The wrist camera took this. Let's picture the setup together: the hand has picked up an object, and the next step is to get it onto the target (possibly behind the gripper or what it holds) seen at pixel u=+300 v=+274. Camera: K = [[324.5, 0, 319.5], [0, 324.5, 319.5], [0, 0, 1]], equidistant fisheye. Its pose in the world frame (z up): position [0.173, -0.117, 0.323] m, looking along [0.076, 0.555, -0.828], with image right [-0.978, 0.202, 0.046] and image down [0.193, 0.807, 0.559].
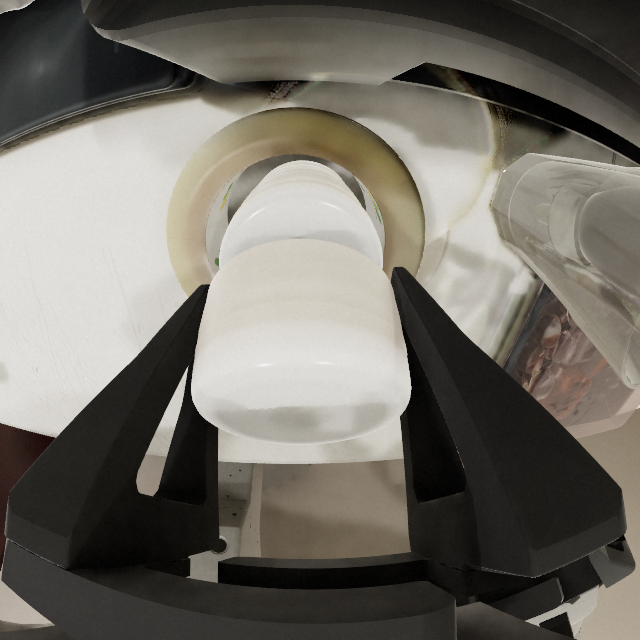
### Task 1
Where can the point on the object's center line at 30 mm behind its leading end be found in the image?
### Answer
(301, 412)

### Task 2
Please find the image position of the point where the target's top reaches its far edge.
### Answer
(300, 339)

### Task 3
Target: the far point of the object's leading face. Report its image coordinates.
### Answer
(300, 359)

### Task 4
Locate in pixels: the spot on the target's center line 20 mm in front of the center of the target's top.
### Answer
(300, 308)

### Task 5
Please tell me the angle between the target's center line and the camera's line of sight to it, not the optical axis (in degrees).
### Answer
26 deg

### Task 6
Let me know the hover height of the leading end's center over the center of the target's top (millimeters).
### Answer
11.1 mm

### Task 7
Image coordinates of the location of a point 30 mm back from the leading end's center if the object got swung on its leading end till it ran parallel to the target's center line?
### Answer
(300, 388)

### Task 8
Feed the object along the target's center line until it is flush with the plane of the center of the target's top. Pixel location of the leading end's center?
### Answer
(301, 293)

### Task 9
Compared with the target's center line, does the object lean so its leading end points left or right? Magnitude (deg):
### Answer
0 deg

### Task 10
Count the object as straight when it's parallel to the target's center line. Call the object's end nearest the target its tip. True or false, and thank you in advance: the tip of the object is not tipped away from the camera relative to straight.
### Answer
True

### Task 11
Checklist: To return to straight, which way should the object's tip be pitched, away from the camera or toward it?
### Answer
The tip should be pitched 19° away from the camera.

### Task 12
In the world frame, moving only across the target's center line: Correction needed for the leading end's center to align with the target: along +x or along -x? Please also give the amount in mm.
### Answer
-x, 1.5 mm

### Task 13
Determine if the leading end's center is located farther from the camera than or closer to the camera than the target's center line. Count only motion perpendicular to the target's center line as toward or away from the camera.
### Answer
farther

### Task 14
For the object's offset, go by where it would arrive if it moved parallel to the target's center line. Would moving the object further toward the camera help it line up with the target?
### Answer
Yes

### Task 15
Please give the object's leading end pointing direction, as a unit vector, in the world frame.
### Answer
[-0.07, -0.31, -0.95]

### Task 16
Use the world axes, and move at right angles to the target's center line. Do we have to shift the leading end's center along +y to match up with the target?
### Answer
no

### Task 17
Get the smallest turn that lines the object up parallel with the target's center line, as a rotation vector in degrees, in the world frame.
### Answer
[18, -4, 0]

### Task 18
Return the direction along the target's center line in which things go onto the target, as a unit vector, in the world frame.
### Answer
[0.00, 0.00, -1.00]
